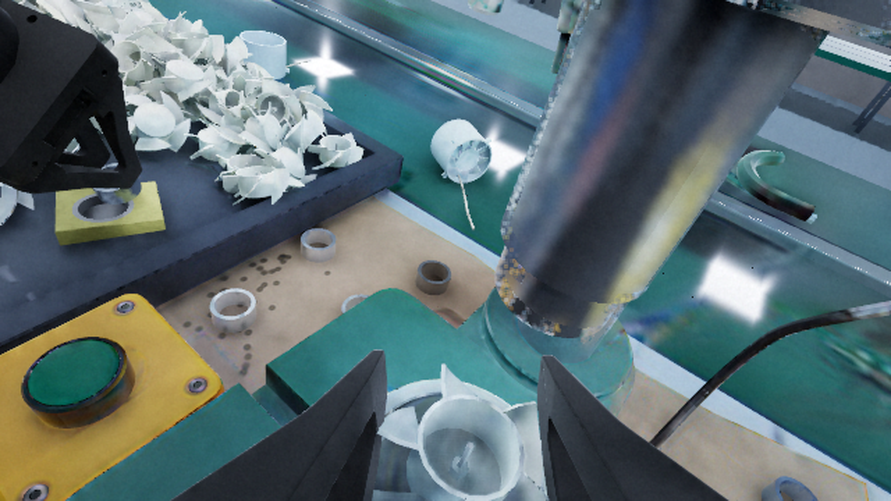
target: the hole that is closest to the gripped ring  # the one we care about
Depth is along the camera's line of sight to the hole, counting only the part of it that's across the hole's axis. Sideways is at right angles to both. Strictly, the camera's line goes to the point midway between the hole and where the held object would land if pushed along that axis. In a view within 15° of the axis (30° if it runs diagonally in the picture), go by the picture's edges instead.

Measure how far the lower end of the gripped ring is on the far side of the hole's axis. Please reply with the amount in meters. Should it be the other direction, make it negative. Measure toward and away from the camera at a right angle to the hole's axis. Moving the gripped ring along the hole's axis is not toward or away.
+0.006

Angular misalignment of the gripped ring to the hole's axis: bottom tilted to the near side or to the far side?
Far side

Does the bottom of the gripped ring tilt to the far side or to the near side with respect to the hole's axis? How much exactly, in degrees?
9 degrees to the far side

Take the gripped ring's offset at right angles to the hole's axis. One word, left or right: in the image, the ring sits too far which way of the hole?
right

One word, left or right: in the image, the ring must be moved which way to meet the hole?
left
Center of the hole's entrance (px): (103, 206)
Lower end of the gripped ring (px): (120, 190)
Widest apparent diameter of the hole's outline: 52 px
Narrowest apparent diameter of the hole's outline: 24 px
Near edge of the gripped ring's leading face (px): (124, 203)
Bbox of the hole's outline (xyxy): [77, 194, 128, 219]
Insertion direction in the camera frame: [-0.22, 0.75, 0.62]
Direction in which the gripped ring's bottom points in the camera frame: [-0.14, 0.59, 0.80]
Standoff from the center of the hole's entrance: 0.006 m
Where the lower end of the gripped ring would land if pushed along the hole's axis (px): (122, 198)
